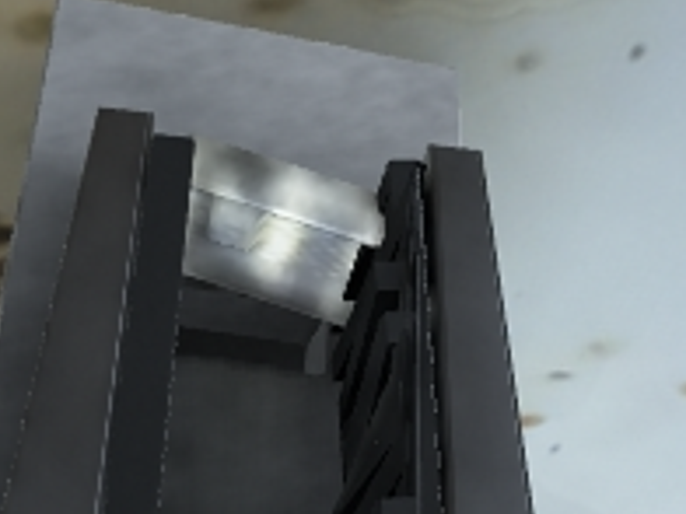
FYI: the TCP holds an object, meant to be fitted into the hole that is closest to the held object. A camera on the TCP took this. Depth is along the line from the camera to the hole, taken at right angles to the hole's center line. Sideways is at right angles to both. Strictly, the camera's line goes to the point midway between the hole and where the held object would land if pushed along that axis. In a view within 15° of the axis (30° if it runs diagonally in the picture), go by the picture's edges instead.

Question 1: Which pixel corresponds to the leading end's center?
(263, 280)
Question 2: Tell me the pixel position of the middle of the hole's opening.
(226, 327)
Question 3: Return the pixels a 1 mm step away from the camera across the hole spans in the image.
10.6
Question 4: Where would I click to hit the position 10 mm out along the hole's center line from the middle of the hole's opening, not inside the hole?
(249, 273)
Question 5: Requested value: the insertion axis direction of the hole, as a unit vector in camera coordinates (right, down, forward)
[-0.24, 0.45, 0.86]
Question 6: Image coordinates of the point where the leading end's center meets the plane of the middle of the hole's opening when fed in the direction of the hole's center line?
(247, 314)
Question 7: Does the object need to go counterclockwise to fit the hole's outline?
Yes
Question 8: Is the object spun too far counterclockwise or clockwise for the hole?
Clockwise
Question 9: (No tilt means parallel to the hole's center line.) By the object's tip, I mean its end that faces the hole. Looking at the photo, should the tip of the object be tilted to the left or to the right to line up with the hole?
To the left.
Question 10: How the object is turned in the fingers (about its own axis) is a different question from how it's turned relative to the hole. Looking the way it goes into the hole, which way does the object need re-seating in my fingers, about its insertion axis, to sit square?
Counterclockwise
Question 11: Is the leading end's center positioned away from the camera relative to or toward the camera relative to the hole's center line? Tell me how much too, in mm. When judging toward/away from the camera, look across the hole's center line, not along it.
Away, 2 mm
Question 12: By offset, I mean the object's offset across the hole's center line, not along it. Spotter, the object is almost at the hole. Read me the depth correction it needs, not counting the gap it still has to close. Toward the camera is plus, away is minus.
+2 mm
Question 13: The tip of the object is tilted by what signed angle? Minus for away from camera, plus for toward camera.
+3.5°
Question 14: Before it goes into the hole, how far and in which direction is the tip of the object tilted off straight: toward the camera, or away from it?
3.5° toward the camera
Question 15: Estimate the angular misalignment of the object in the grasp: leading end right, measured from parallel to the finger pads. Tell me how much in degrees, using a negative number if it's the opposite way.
0.0
